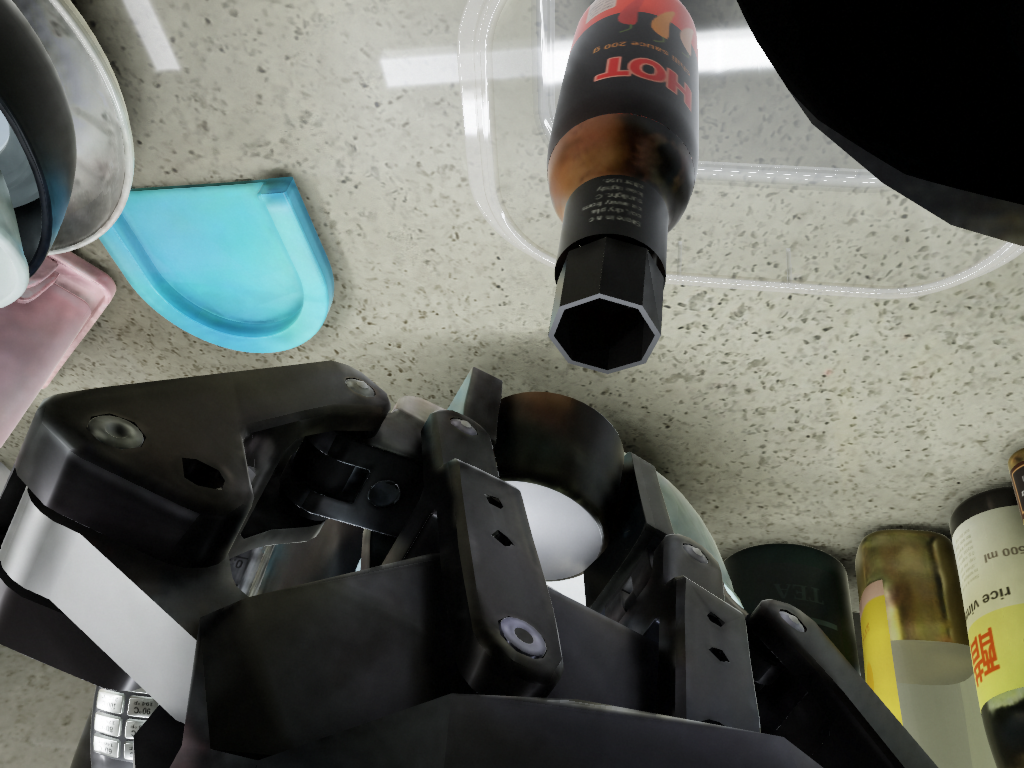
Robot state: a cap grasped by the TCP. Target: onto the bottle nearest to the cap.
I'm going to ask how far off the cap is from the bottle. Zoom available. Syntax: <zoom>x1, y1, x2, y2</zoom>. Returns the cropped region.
<zoom>420, 230, 810, 620</zoom>
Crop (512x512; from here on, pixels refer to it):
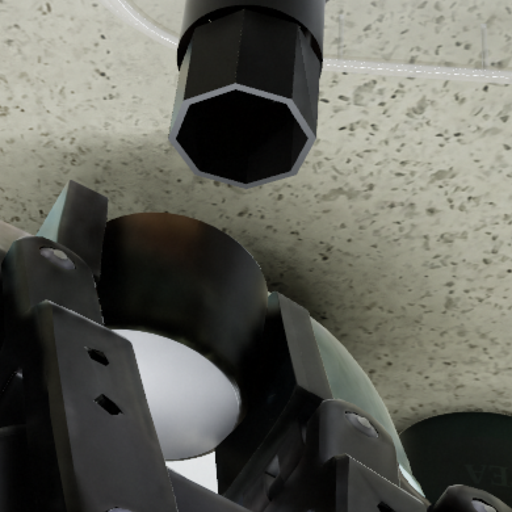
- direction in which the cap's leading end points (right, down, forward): [0.23, -0.64, 0.73]
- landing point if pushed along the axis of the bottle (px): (193, 131)
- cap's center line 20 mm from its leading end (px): (144, 374)

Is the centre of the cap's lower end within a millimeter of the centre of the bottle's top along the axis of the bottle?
no
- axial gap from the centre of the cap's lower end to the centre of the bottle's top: 37.3 mm
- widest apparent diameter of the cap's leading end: 198 px
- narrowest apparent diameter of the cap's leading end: 137 px
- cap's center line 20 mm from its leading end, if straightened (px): (154, 385)
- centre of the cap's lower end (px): (169, 285)
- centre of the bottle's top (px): (240, 139)

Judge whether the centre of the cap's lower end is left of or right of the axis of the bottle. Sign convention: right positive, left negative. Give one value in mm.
-9.2
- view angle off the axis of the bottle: 45.2 deg

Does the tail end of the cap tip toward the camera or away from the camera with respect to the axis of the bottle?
toward

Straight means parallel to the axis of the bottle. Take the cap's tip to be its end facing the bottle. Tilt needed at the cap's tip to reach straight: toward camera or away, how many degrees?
Toward, 7.2°
